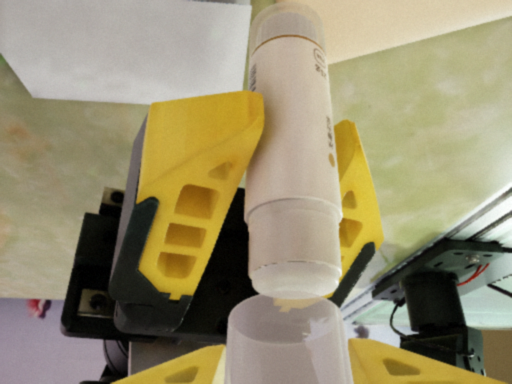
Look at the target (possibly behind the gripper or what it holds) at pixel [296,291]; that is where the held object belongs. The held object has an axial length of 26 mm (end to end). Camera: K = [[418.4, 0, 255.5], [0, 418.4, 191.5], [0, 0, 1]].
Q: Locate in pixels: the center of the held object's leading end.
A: (285, 320)
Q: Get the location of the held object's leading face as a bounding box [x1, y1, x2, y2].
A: [228, 289, 342, 345]
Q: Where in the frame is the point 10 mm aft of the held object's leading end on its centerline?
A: (287, 365)
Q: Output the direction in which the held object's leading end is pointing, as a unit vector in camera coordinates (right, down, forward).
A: [0.00, -0.71, 0.70]
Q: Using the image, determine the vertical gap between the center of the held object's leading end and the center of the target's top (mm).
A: 7.2
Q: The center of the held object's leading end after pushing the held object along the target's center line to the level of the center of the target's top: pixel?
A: (283, 288)
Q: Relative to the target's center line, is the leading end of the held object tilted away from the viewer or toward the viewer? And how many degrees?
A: 15° away
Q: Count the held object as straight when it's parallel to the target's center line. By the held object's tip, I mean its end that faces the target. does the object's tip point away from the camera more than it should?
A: yes
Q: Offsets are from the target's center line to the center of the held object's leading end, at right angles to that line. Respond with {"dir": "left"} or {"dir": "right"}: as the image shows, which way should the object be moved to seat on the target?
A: {"dir": "right"}
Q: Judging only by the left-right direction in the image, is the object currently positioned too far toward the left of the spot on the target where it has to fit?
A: Yes
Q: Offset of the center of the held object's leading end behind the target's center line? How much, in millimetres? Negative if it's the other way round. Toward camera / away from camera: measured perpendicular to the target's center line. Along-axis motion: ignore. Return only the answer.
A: -2.6
